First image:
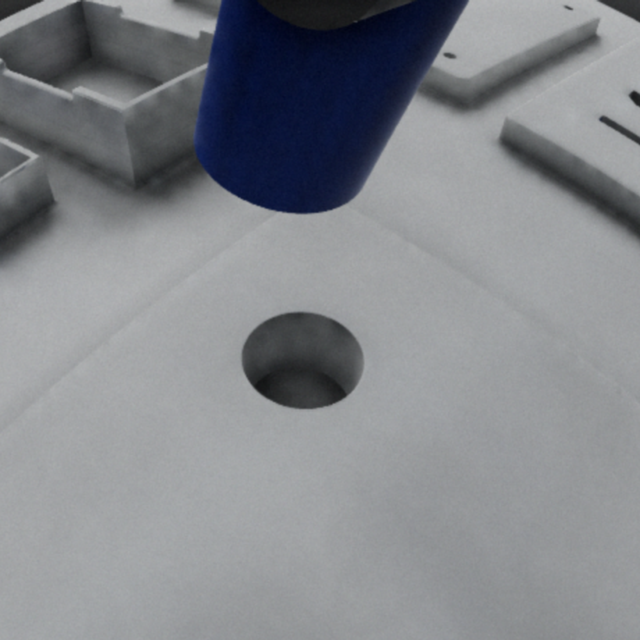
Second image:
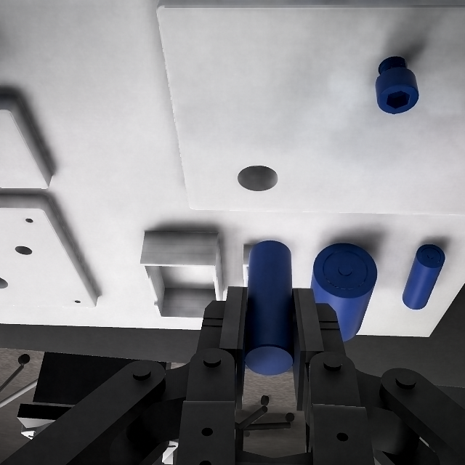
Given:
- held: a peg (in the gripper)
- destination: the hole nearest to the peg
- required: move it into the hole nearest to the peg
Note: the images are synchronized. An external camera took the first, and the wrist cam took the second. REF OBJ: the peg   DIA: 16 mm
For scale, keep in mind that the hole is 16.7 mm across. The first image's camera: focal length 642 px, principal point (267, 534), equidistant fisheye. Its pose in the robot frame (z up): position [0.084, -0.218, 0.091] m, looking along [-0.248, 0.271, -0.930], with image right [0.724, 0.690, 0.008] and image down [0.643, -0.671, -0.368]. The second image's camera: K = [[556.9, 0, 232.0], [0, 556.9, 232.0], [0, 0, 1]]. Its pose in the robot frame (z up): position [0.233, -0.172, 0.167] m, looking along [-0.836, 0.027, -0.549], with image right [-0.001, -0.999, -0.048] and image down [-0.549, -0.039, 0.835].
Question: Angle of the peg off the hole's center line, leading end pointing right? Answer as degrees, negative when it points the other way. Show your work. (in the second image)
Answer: Leading end at (270, 255)
30 mm back along its center line: (269, 315)
If it were straight, that would be at (269, 328)
The difference has a component of 0.4 px left
At about 2.89 px/mm, that's 0.4 / 2.89 = 0.1 mm
Its back end leans asin(0.1 / 30) = 0° that way
Answer: 0

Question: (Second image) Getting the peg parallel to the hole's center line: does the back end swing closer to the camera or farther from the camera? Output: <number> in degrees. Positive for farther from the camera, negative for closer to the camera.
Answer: +16

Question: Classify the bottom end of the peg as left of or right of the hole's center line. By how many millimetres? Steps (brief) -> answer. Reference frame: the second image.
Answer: Leading end at (270, 255), hole at (257, 178)
Gap along the axis ≈ 36.9 mm
Pushed straight in, it lands at (271, 179)
Its miss has a component of 13.3 px right
Scale that way ≈ 2.4 px/mm
Offset = 13.3 / 2.4 = 5.5 mm
Answer: Right, 5.5 mm

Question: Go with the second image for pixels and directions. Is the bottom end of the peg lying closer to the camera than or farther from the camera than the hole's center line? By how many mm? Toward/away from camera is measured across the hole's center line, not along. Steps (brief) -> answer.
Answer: The second image: leading end at (270, 255), hole at (257, 178)
The first image: leading end at (281, 150), hole at (303, 357)
Let g be the gap along the axis, d the offset away from the second image's camera, and s the offset to the right in the second image
s ≈ 5.5 mm
In the second image it looks 28.9 mm out along the axis: 0.78 g + 0.63 d - 0.01 s = 28.9
In the first image it looks -3.5 mm across the axis (right is positive): -0.81 d - 0.59 s = -3.5
Solving: g = 36.9 mm, d = 0.3 mm
Answer: Farther, 0.3 mm

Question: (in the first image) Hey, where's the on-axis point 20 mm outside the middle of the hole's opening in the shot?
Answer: (312, 253)

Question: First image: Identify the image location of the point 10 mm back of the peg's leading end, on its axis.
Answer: (311, 69)

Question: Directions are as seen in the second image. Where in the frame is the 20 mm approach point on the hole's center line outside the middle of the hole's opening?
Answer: (256, 218)

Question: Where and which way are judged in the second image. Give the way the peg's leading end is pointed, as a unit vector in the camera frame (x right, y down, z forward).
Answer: [0.06, -0.65, 0.76]

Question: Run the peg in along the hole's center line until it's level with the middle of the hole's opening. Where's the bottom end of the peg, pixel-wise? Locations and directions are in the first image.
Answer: (274, 379)

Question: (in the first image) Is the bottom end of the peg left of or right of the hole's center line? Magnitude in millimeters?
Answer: Left, 3.7 mm

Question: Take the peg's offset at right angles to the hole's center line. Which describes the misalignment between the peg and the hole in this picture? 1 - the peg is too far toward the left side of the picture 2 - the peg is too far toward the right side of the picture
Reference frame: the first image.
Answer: 1
